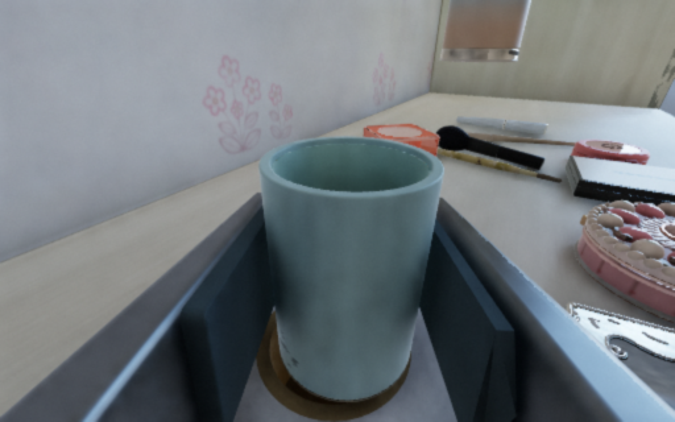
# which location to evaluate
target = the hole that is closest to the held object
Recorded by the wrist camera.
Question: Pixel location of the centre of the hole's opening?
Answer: (333, 339)
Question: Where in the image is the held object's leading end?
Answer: (344, 339)
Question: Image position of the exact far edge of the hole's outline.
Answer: (335, 294)
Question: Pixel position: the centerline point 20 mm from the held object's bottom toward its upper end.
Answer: (346, 278)
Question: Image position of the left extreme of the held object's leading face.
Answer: (280, 338)
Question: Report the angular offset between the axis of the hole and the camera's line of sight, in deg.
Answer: 39
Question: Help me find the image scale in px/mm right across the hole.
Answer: 3.8
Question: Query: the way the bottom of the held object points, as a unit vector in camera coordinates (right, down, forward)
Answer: [-0.01, 0.88, 0.47]
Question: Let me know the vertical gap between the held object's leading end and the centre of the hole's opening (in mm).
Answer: 3
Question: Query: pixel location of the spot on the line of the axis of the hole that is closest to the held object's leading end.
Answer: (333, 332)
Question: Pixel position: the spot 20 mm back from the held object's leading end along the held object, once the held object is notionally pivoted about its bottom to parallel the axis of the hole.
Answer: (346, 278)
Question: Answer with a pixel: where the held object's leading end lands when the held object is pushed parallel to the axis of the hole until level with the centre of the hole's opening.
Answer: (344, 346)
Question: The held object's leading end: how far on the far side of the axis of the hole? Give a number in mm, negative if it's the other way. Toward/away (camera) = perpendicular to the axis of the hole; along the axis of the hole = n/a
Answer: -2
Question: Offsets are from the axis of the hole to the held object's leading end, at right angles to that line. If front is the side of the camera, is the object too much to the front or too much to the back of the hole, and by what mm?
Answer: Too much to the front, 2 mm.
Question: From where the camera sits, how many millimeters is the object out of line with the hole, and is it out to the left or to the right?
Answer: 3 mm, to the right
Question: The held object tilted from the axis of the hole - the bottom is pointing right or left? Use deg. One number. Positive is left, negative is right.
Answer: 0
